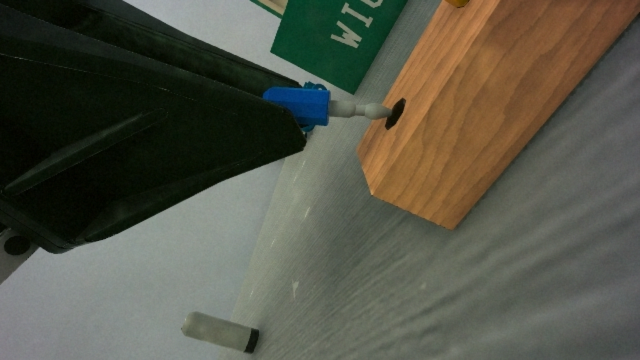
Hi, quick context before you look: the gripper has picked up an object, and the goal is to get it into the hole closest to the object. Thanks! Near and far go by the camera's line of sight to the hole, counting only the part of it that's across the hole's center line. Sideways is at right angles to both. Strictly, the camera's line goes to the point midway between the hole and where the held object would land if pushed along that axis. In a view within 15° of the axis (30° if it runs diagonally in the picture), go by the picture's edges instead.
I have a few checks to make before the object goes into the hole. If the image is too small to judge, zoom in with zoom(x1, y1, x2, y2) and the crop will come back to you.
zoom(280, 0, 420, 140)
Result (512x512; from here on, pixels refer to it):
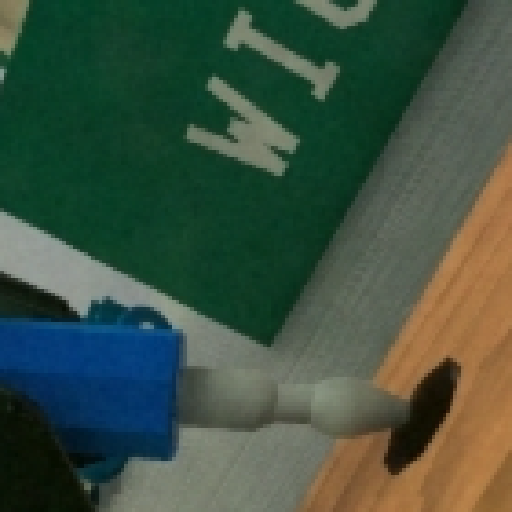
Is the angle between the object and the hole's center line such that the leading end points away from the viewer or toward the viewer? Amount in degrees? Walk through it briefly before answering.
If it were straight, the object would be seen about 71° from end-on
It's seen about 82° from end-on
Its rear end leans 82 - 71 = 11° away from the viewer, so its leading end points toward the viewer
So: Toward, 11°
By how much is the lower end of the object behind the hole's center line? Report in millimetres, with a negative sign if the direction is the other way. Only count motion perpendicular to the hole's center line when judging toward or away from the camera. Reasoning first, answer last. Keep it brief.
Leading end at (409, 412), hole at (420, 417)
Gap along the axis ≈ 1.0 mm
Pushed straight in, it lands at (421, 418)
Its miss has a component of 1.0 px toward the viewer
Scale that way ≈ 4.53 px/mm
Offset = 1.0 / 4.53 = 0.2 mm
So: -0.2
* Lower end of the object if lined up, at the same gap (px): (409, 411)
